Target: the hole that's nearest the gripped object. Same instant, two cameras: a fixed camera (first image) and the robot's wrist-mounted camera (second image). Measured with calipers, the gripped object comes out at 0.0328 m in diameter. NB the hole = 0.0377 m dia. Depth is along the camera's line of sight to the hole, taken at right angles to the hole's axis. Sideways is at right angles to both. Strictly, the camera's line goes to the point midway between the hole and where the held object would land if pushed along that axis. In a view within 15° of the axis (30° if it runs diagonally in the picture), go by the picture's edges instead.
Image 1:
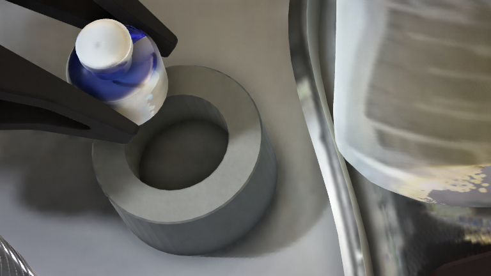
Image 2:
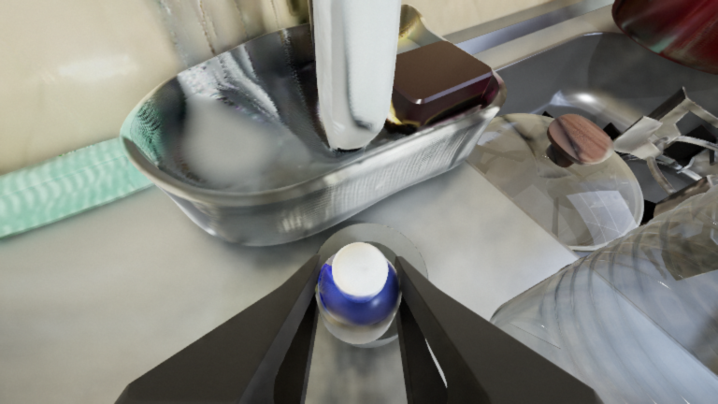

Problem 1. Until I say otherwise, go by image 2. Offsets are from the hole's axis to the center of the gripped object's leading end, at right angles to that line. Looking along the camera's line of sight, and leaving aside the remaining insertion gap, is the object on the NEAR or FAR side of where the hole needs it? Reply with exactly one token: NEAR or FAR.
NEAR
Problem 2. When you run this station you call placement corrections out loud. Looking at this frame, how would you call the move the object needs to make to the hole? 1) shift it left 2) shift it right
2
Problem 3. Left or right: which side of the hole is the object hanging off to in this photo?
left
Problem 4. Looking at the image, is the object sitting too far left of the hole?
Yes
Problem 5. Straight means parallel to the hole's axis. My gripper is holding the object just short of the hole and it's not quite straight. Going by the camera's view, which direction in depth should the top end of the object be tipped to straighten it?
Toward the camera
